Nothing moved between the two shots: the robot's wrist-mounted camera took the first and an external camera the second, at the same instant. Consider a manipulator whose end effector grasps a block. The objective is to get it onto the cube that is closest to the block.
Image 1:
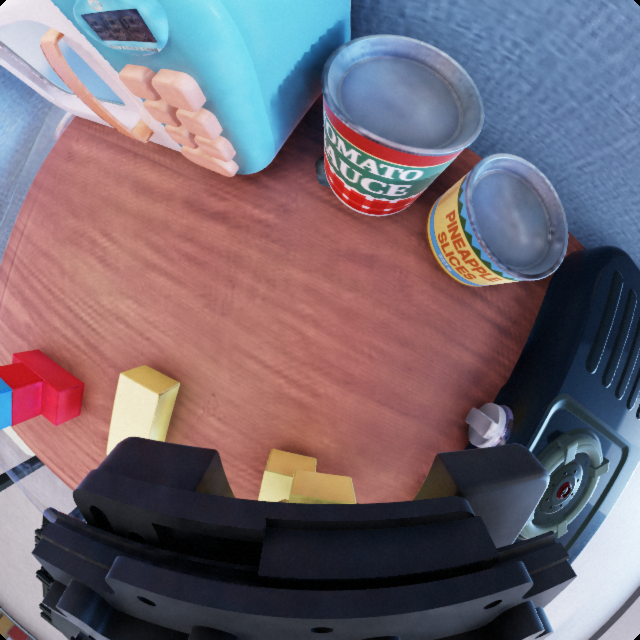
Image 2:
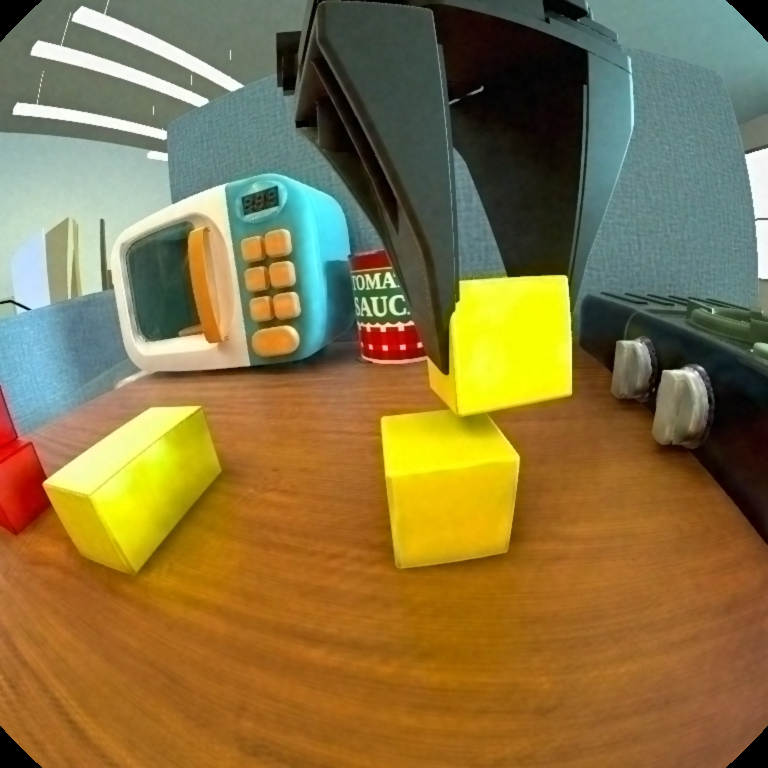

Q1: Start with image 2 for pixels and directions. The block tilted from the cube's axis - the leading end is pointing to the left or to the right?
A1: Right
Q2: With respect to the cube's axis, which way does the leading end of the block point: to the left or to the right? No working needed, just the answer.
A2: Right
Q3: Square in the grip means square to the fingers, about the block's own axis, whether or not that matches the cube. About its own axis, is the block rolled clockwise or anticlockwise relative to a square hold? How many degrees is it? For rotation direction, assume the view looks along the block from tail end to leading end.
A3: 8° clockwise
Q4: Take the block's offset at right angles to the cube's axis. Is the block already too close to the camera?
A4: No
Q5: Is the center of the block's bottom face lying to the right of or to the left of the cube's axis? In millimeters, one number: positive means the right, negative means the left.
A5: 13.6
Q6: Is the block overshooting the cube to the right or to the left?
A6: right
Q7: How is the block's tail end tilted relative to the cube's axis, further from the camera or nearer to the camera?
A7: Further
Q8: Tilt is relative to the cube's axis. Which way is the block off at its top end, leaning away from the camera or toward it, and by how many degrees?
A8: Away from the camera, 5°
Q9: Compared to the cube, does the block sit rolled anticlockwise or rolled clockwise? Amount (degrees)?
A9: 4° anticlockwise
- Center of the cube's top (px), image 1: [285, 497]
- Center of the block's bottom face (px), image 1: [318, 495]
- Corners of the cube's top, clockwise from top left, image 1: [264, 470], [316, 481], [304, 521], [255, 510]
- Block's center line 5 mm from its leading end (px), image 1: [318, 499]
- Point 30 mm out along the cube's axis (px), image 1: [279, 530]
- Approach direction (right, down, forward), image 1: [-0.01, -0.04, 1.00]
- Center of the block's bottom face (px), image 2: [496, 392]
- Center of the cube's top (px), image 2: [442, 433]
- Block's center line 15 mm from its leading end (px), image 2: [492, 336]
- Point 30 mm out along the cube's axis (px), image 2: [436, 307]
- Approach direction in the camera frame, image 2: [0.09, 0.94, 0.32]
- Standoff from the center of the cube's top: 5.3 mm
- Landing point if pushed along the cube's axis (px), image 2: [495, 410]
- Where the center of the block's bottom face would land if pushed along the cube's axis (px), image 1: [318, 490]
